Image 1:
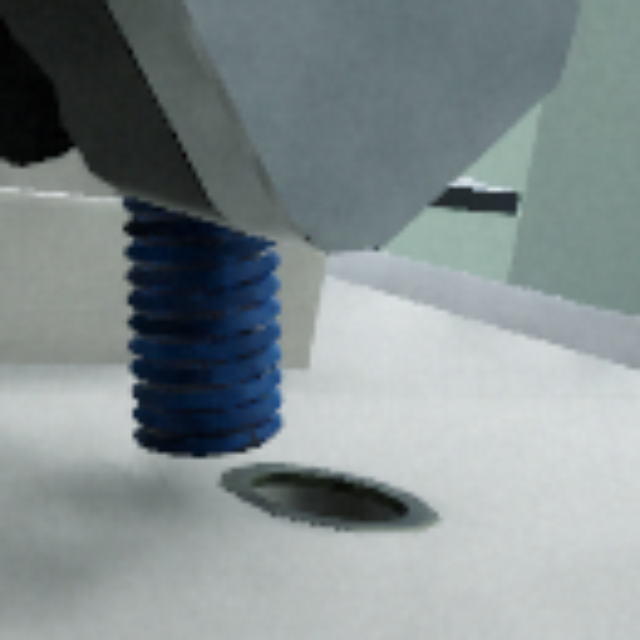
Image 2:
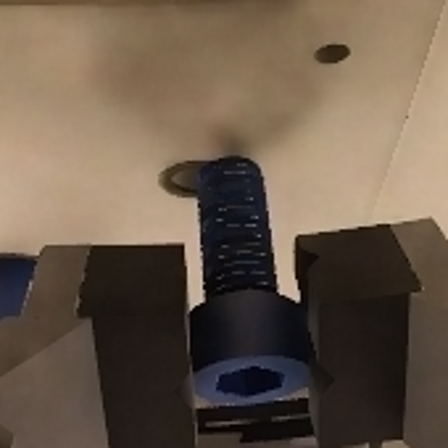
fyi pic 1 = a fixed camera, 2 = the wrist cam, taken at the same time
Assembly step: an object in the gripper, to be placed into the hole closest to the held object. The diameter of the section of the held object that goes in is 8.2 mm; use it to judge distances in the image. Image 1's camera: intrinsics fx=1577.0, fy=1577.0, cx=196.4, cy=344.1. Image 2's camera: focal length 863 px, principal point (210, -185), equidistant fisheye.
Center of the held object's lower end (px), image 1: (207, 431)
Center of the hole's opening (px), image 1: (328, 496)
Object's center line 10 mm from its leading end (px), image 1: (201, 251)
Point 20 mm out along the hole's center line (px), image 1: (392, 139)
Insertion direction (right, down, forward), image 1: [-0.16, 0.97, 0.17]
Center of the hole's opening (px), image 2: (205, 180)
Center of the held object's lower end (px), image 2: (230, 177)
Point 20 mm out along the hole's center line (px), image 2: (213, 325)
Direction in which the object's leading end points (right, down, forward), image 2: [-0.06, -0.47, 0.88]
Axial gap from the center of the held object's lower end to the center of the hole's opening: 3.0 mm
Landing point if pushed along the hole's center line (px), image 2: (228, 155)
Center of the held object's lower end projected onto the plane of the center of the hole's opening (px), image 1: (199, 484)
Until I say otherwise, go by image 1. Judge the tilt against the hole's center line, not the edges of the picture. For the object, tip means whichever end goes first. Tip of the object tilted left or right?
Right
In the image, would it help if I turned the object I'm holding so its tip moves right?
No
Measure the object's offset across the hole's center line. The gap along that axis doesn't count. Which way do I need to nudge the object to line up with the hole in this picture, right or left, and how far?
Right, 7.1 mm
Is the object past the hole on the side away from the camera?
No
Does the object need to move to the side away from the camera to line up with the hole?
Yes
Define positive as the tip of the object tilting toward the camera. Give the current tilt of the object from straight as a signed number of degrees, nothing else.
-8
